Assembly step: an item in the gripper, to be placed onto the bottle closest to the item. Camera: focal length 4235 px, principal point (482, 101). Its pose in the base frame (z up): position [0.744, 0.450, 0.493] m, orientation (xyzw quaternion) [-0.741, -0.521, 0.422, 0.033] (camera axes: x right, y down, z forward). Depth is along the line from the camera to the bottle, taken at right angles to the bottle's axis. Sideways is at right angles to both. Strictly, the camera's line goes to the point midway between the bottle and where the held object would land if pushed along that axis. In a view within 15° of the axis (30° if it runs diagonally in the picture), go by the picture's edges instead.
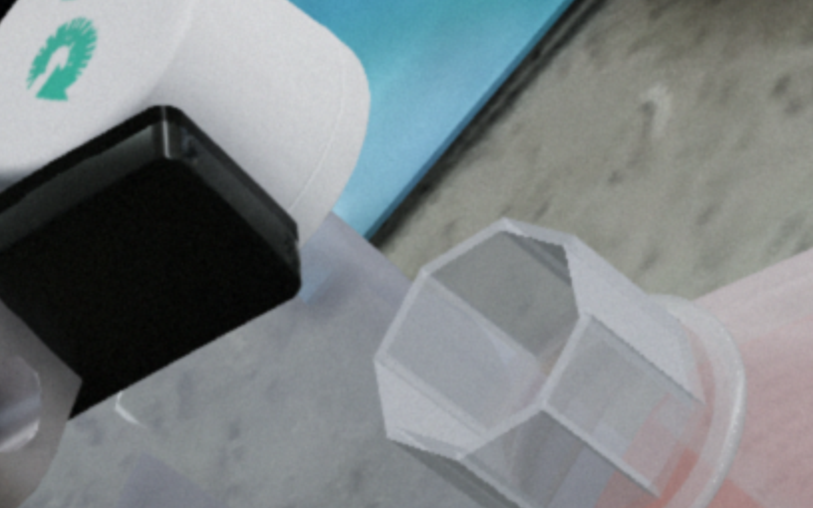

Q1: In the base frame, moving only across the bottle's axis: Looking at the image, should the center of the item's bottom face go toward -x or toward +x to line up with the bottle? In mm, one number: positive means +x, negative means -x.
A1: 2.6
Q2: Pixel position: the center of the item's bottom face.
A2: (239, 180)
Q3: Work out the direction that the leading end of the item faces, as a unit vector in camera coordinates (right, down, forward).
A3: [0.62, 0.56, 0.55]
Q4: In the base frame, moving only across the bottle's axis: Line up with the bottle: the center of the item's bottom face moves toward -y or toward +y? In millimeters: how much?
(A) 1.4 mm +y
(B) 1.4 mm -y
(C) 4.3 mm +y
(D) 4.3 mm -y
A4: C
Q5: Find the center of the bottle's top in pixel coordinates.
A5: (480, 337)
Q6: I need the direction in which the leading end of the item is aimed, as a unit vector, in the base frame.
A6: [0.11, 0.03, -0.99]
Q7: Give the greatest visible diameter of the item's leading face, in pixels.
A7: 344
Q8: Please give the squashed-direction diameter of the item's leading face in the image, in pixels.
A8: 181
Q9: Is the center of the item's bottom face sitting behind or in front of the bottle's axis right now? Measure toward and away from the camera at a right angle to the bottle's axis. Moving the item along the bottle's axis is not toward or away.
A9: behind
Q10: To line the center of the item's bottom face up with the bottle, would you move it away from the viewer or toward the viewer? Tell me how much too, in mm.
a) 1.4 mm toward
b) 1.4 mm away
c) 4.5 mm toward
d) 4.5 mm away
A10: c
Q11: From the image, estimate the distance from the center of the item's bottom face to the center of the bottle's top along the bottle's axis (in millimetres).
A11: 32.3
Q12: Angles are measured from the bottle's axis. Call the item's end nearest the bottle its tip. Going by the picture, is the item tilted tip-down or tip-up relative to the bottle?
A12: tip-down
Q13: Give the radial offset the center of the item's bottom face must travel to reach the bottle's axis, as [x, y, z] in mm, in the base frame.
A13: [2.6, 4.3, 0.0]
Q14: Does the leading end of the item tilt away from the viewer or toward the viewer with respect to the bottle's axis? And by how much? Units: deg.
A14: 6° toward
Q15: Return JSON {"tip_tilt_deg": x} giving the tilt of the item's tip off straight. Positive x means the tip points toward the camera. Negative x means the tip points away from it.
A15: {"tip_tilt_deg": 6}
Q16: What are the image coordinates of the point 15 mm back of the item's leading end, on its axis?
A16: (133, 92)
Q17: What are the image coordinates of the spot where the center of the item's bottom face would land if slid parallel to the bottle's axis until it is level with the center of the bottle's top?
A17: (443, 335)
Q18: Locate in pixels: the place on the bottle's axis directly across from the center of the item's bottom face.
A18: (276, 181)
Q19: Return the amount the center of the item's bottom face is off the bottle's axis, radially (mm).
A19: 5.0
